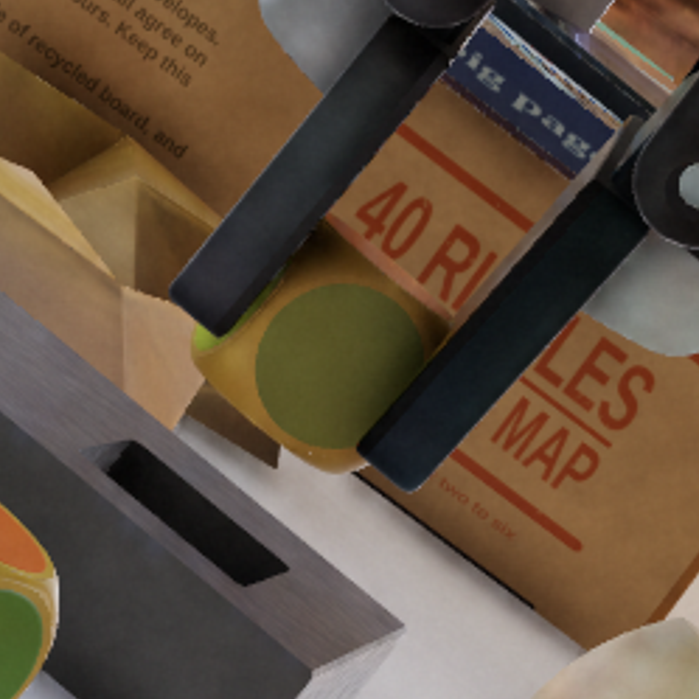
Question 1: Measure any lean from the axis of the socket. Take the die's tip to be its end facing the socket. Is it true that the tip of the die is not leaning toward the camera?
No
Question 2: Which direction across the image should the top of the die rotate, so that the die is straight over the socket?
Left
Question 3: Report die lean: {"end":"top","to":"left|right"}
{"end":"top","to":"right"}
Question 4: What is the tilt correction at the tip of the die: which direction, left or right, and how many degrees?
Right, 2°
